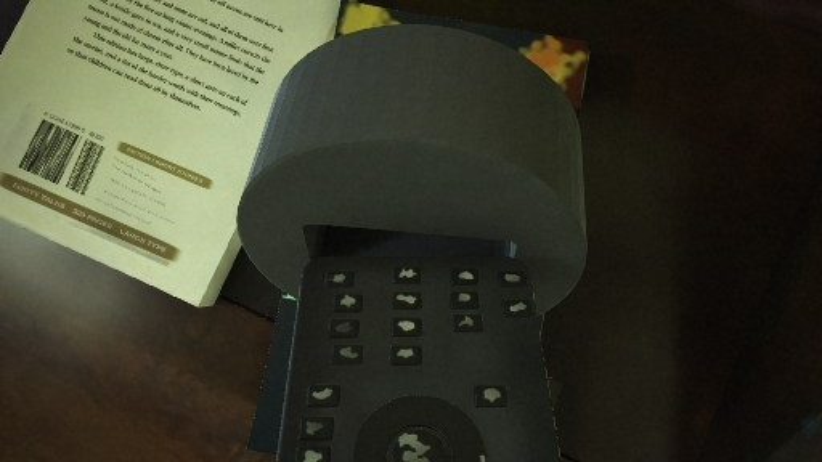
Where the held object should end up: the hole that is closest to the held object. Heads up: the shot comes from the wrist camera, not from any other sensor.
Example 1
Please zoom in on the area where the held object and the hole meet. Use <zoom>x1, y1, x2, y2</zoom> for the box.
<zoom>150, 62, 550, 462</zoom>
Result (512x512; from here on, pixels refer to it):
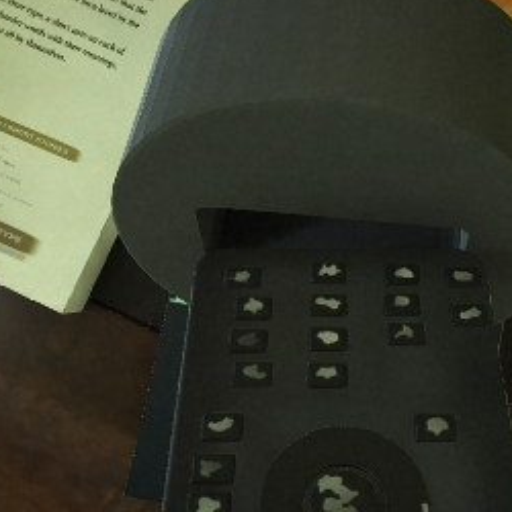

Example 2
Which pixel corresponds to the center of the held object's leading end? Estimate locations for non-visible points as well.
(339, 280)

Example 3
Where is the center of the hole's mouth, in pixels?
(330, 250)

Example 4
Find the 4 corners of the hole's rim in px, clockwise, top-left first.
(193, 205), (469, 229), (456, 291), (208, 268)

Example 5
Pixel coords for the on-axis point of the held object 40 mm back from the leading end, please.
(341, 456)

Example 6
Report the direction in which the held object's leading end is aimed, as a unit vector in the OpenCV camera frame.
[-0.01, -0.73, 0.68]

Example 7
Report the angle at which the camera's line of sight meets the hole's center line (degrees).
57°

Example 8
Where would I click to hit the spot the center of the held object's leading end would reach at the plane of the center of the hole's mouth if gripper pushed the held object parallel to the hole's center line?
(344, 238)

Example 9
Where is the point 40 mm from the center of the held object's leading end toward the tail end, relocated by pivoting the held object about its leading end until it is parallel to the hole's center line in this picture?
(316, 467)

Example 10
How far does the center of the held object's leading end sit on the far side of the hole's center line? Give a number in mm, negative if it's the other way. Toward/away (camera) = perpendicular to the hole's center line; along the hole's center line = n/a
-5.3

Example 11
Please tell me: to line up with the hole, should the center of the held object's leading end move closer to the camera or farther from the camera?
Farther

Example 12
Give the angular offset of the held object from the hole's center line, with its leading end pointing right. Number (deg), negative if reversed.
-6

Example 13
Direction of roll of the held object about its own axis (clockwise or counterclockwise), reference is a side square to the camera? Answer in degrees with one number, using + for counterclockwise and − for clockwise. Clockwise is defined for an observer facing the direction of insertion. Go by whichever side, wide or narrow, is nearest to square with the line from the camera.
-1

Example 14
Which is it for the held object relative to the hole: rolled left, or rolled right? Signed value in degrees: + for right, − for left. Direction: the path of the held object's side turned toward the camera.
0

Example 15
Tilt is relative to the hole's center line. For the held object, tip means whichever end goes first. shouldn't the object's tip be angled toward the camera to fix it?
yes

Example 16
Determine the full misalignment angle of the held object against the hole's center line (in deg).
10°
